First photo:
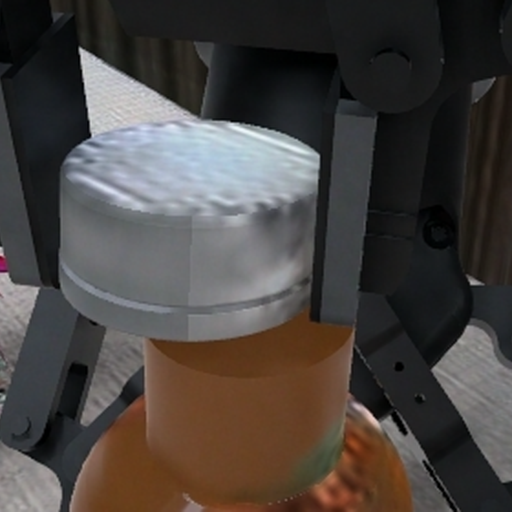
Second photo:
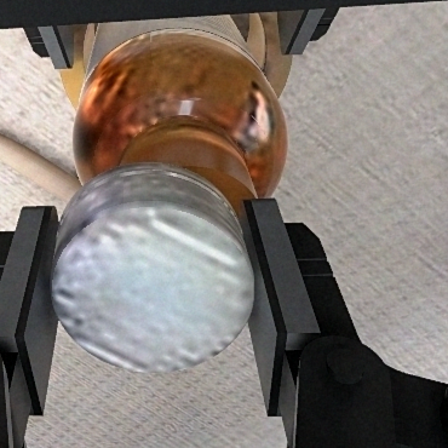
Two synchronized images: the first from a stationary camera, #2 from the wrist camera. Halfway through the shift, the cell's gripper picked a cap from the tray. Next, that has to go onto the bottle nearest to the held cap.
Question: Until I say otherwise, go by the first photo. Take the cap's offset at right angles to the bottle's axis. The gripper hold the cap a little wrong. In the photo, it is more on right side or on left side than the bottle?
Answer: Left side
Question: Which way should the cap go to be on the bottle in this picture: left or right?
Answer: right
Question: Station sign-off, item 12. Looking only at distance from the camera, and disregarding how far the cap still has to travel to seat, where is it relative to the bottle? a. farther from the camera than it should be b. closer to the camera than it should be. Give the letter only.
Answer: a
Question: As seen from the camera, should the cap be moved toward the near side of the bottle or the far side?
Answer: near
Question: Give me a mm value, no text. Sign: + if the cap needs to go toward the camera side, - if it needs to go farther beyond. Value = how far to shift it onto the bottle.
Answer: 2.6
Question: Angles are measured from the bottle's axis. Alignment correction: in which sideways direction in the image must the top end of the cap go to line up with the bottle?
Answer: Left
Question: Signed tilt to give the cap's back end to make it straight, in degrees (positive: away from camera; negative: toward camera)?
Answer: -4°
